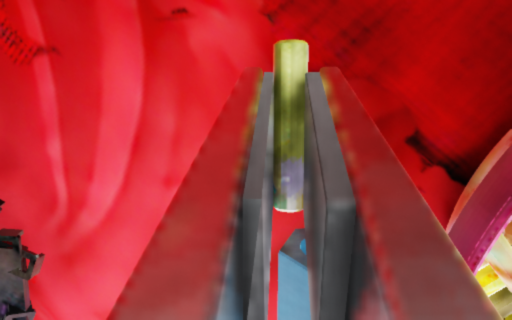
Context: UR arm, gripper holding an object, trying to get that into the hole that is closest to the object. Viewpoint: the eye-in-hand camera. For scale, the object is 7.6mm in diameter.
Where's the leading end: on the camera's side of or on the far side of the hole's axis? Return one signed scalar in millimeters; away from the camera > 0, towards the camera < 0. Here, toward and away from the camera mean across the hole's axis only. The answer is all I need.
6.5
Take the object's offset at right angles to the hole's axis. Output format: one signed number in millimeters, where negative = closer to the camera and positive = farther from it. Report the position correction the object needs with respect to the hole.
-6.5
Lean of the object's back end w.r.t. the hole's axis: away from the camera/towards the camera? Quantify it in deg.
9° away
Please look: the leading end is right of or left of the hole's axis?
left
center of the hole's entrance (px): (330, 247)
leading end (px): (289, 208)
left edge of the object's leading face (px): (272, 208)
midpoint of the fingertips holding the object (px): (289, 131)
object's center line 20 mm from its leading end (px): (290, 120)
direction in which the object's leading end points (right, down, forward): [0.00, 0.99, 0.13]
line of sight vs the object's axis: 76°
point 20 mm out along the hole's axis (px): (335, 157)
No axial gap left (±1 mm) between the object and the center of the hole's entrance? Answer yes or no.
no
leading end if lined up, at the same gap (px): (331, 223)
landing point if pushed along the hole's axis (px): (288, 230)
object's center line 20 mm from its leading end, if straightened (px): (291, 122)
